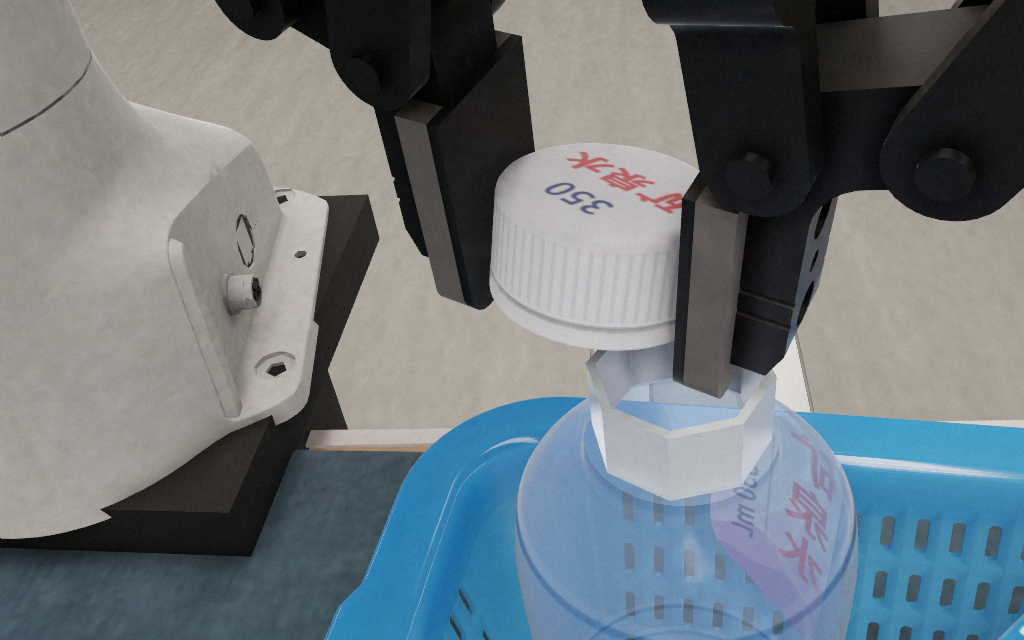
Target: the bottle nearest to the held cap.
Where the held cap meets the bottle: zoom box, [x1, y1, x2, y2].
[510, 90, 990, 570]
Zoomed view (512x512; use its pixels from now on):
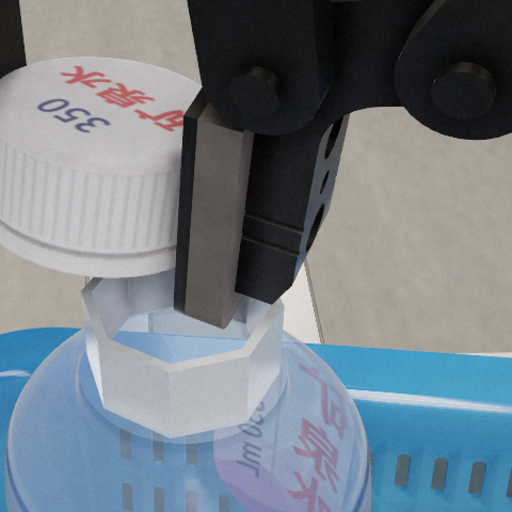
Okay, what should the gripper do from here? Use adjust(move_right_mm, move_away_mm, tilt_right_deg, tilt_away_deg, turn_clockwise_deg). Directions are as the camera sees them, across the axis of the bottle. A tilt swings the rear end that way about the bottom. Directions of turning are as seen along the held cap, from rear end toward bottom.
adjust(11.0, -9.6, -9, -7, 0)
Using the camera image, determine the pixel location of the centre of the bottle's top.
(179, 297)
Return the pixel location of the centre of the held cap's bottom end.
(94, 211)
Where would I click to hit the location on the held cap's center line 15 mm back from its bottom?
(105, 115)
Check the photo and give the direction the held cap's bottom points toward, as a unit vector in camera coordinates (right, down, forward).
[-0.05, 0.83, 0.55]
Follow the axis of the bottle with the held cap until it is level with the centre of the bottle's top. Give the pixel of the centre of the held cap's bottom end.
(98, 256)
